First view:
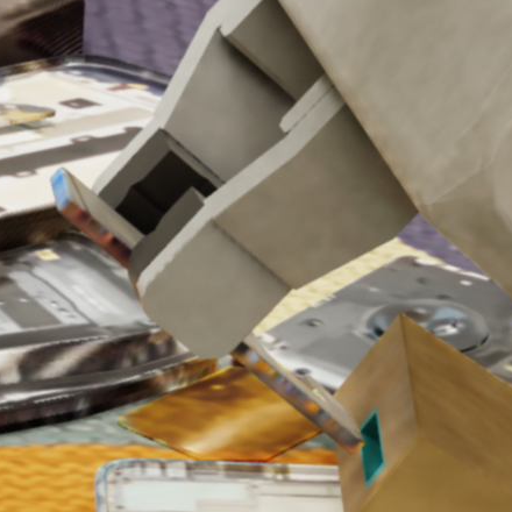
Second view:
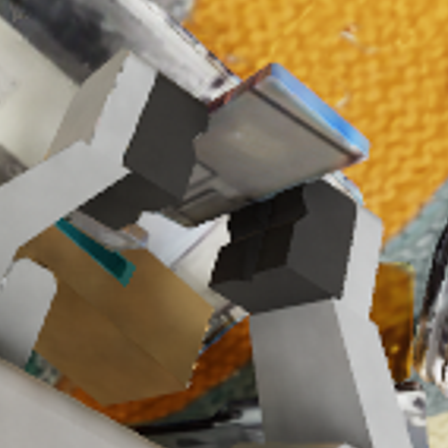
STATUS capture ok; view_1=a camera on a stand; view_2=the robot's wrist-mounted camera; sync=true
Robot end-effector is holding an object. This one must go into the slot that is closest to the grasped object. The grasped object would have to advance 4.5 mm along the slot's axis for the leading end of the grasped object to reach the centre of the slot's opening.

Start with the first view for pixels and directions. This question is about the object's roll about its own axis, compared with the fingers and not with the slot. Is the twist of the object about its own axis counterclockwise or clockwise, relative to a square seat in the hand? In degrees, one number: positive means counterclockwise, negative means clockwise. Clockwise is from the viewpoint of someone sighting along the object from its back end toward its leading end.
-0.5

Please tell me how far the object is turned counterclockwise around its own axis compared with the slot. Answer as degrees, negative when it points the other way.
7.3

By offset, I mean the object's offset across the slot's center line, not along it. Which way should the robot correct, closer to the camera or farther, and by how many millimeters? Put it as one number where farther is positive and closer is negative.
+4.7 mm

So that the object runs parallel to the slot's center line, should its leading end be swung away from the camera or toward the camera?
toward

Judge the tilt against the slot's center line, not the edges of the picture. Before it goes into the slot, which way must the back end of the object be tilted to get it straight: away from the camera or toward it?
The back end must be tilted 7.1° away from the camera.

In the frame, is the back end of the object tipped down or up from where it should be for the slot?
up
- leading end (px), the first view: (356,437)
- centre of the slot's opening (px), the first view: (371,447)
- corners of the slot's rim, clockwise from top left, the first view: (375,412), (383,462), (366,482), (359,432)
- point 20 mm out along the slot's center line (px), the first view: (271,382)
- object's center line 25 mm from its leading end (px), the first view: (246,344)
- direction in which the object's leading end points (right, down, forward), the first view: [0.67, 0.58, 0.46]
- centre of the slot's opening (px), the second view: (91,242)
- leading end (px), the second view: (85,228)
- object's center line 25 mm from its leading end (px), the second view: (153,195)
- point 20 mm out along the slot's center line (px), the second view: (155,213)
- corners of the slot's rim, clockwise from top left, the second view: (61,205), (127,263), (120,280), (53,221)
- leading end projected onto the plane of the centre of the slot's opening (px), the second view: (72,234)
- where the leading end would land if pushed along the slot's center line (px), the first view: (378,452)
